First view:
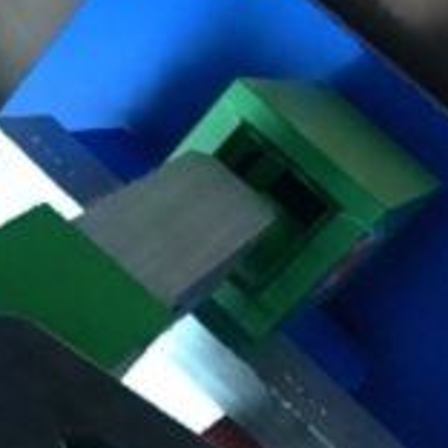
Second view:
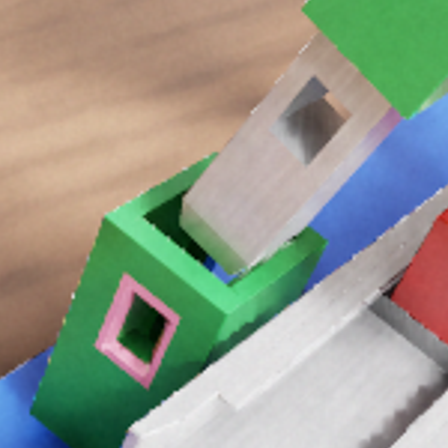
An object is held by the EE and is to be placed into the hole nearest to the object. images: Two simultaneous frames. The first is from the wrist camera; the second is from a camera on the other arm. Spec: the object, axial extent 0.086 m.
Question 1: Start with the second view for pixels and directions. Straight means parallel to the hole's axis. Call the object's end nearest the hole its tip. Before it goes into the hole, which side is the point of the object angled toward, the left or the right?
It's angled toward the left.
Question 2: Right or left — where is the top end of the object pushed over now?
It is pushed over to the right.
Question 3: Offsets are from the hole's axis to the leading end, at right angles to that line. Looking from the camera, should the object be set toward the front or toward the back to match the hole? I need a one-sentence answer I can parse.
It should be set toward the back.
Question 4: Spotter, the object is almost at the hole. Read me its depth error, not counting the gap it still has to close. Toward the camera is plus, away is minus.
+3 mm
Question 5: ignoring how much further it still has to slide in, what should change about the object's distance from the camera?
make it farther
